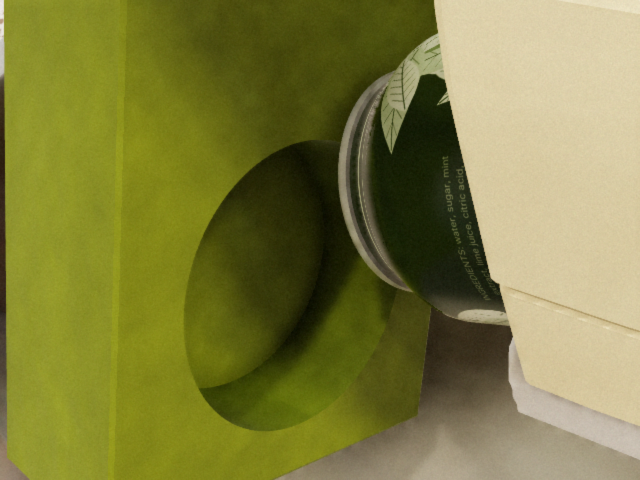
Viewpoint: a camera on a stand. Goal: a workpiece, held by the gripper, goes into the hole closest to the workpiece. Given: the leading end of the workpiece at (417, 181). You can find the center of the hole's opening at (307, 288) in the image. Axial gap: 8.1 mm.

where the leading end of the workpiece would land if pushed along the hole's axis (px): (391, 176)

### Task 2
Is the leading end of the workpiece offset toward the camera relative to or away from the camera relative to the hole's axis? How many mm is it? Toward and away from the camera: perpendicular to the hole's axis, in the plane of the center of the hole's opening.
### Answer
away, 19.5 mm

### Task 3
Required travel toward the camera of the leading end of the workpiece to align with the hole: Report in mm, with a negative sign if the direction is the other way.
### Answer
19.5

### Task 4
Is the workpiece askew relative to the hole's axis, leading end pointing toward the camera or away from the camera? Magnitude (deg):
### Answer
away, 7 deg

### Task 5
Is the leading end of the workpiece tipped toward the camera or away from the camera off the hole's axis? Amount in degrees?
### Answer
away, 7 deg
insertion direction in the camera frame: [-0.71, -0.21, 0.67]
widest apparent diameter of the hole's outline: 302 px
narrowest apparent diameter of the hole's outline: 202 px
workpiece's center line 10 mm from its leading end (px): (449, 178)
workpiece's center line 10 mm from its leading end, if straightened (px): (451, 187)

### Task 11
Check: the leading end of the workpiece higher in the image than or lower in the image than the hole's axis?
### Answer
higher

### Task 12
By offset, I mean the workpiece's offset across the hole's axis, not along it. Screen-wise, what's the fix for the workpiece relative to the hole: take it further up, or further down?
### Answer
Take it further down on the screen.

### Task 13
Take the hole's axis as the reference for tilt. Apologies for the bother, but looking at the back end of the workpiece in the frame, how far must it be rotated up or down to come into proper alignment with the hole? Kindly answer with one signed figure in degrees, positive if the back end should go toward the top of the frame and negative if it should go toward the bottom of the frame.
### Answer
-12°
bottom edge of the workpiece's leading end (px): (403, 291)
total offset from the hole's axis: 37.4 mm
